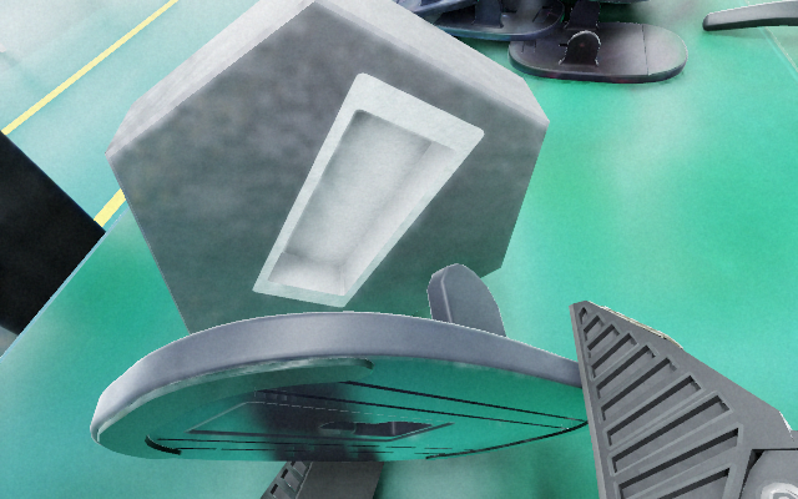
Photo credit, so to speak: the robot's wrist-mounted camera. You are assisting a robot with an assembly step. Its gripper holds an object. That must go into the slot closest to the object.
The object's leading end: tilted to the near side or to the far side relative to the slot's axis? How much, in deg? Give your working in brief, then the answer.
If it were straight, the object would be seen about 60° from end-on
It's seen about 65° from end-on
Its rear end leans 65 - 60 = 5° to the far side, so its leading end points to the near side
Answer: Near side, 5°
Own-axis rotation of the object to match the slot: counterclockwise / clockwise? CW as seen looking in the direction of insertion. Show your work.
Across its leading end, its midline runs from [359, 310] to [385, 319]
Matched to the slot, that would run from [356, 312] to [388, 317]
So it's rolled about 15° clockwise
Answer: Counterclockwise
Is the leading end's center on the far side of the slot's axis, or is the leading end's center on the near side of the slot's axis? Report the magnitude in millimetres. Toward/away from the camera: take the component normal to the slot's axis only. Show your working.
Leading end at [372, 315], slot at [348, 225]
Gap along the axis ≈ 23.3 mm
Pushed straight in, it lands at [367, 248]
Its miss has a component of 24.3 px to the far side
Scale that way ≈ 2.21 px/mm
Offset = 24.3 / 2.21 = 11.0 mm
Answer: Far side, 11.0 mm
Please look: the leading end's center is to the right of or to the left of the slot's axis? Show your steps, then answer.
Leading end at [372, 315], slot at [348, 225]
Gap along the axis ≈ 23.3 mm
Pushed straight in, it lands at [367, 248]
Its miss has a component of 17.0 px right
Scale that way ≈ 3.39 px/mm
Offset = 17.0 / 3.39 = 5.0 mm
Answer: Right
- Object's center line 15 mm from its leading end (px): [376, 370]
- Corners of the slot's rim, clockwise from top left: [356, 107], [458, 151], [343, 296], [266, 281]
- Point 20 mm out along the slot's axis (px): [351, 283]
